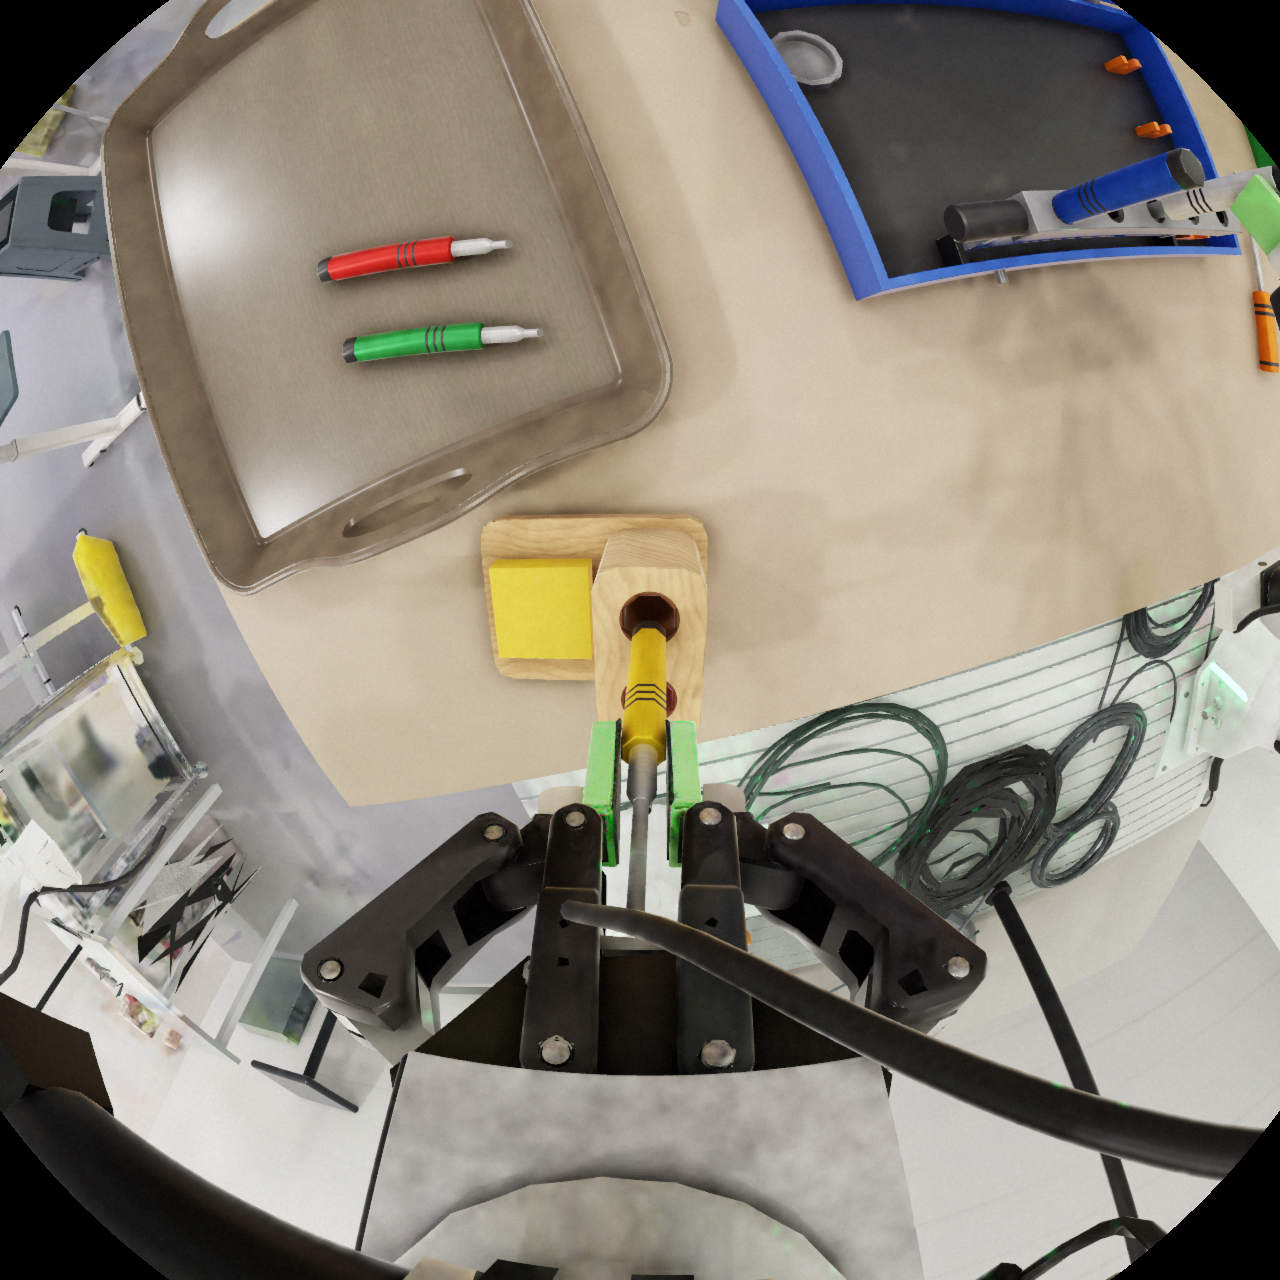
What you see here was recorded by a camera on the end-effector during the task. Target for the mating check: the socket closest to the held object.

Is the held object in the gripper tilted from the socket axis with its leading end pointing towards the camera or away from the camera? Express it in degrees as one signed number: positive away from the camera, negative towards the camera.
-2
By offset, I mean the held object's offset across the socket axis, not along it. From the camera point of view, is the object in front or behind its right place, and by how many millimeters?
Behind, 5.3 mm
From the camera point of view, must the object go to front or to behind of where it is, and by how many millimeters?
To front, 5.3 mm
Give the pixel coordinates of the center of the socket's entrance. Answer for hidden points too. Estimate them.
(649, 619)
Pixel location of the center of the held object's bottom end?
(649, 634)
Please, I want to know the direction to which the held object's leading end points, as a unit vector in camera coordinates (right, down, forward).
[0.04, -0.47, 0.88]
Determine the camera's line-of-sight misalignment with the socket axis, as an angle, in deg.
24°
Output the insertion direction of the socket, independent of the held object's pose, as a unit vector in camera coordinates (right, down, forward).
[0.03, -0.44, 0.90]
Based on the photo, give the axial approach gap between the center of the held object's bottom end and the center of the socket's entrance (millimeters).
2.1 mm
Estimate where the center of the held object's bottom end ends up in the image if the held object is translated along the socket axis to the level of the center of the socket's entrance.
(649, 631)
